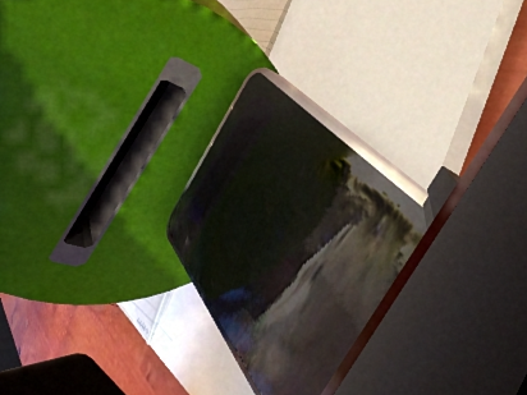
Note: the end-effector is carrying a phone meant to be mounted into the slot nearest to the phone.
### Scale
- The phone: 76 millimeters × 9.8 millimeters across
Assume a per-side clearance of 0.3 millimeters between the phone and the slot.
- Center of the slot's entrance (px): [124, 168]
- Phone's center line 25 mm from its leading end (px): [242, 180]
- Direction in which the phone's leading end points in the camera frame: [-0.58, -0.48, 0.65]
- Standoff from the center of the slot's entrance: 9 mm
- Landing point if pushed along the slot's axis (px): [211, 139]
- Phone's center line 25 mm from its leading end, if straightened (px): [234, 184]

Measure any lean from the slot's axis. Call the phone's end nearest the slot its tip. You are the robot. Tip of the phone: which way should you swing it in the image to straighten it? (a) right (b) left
a

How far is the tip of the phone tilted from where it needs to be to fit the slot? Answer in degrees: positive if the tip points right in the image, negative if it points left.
-7°

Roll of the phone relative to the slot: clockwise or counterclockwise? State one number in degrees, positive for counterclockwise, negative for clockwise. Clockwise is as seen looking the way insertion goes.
1

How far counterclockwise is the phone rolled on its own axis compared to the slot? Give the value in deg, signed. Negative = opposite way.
1

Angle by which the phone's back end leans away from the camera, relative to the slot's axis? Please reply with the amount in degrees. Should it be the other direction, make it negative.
-1

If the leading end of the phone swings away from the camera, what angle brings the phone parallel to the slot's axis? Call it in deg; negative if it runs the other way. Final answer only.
-1

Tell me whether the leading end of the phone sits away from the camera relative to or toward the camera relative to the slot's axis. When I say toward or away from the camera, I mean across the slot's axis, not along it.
Toward

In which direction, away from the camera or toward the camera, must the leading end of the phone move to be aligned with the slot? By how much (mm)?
1 mm away
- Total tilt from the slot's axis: 7°
